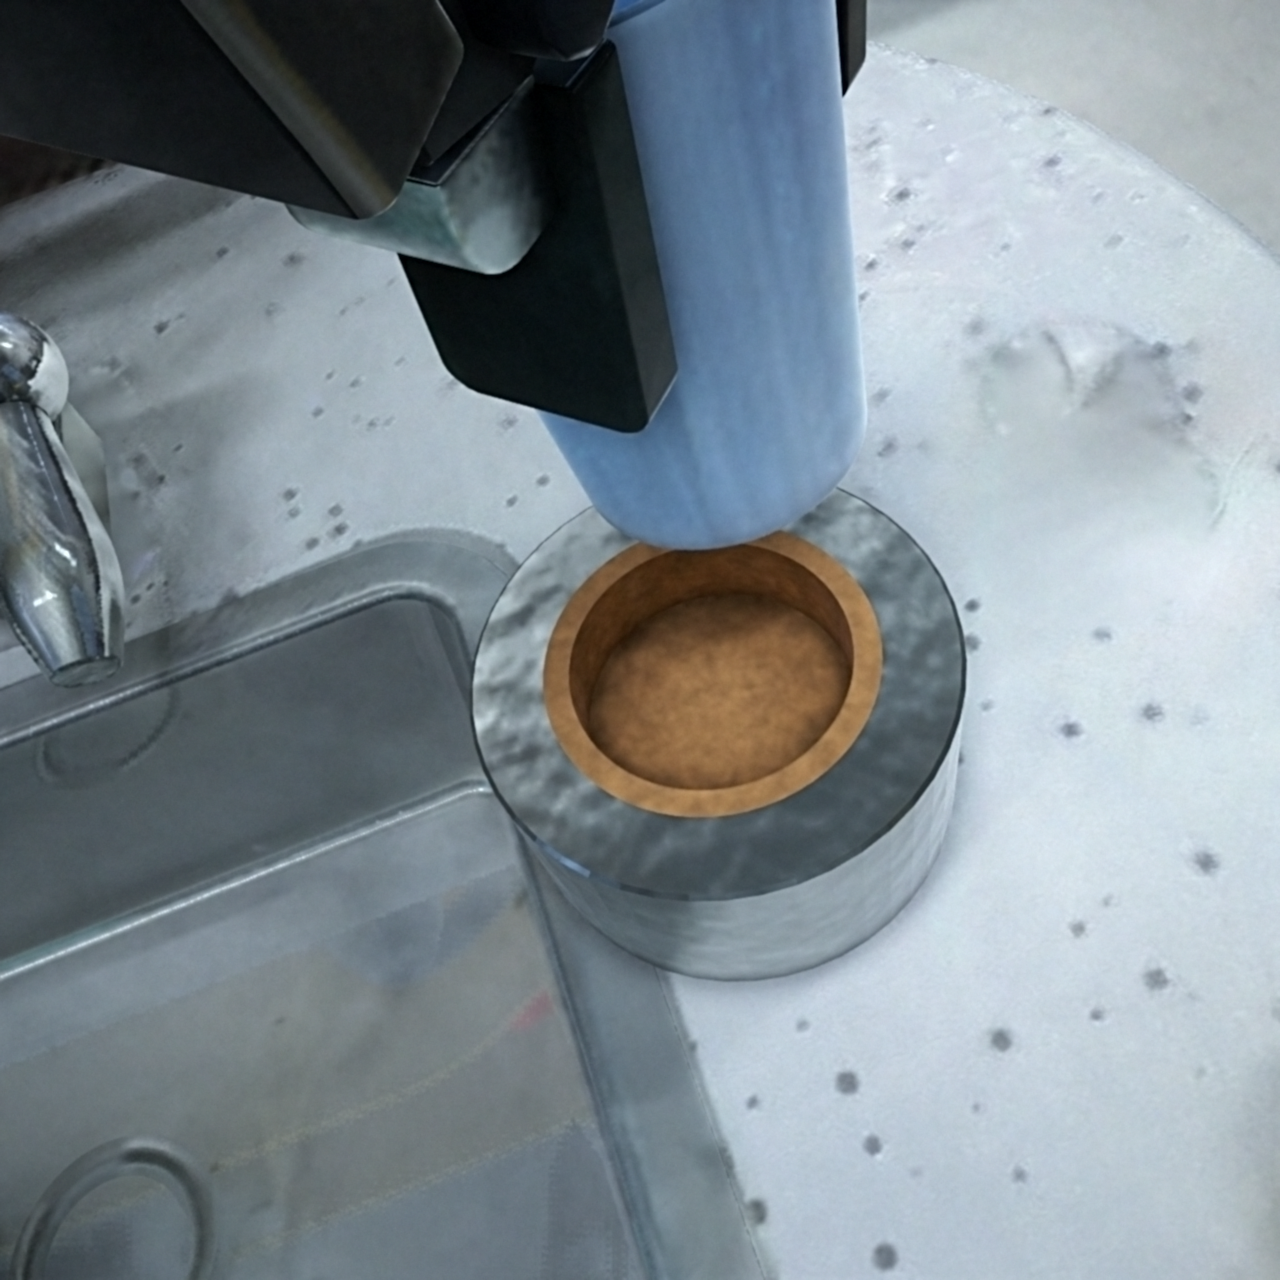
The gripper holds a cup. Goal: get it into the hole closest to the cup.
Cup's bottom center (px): [722, 441]
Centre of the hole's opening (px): [708, 658]
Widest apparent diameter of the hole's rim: 287 px
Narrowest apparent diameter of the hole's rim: 243 px
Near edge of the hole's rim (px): [733, 787]
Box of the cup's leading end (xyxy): [586, 341, 868, 554]
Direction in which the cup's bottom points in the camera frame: [0.29, 0.57, 0.77]
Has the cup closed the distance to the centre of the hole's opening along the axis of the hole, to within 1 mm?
No
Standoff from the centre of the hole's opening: 25.2 mm
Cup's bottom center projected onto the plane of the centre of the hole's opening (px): [742, 553]
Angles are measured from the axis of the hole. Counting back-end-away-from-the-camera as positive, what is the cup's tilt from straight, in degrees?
5 degrees
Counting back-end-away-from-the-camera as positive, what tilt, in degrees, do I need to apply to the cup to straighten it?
-5 degrees
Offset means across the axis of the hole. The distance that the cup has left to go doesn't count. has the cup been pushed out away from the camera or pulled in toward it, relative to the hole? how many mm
pushed out away from the camera, 16.7 mm
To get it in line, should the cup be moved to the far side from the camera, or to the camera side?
To the camera side, 16.7 mm.
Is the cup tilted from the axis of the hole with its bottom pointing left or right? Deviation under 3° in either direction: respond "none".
Right
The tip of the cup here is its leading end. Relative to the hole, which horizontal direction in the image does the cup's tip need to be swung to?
Left
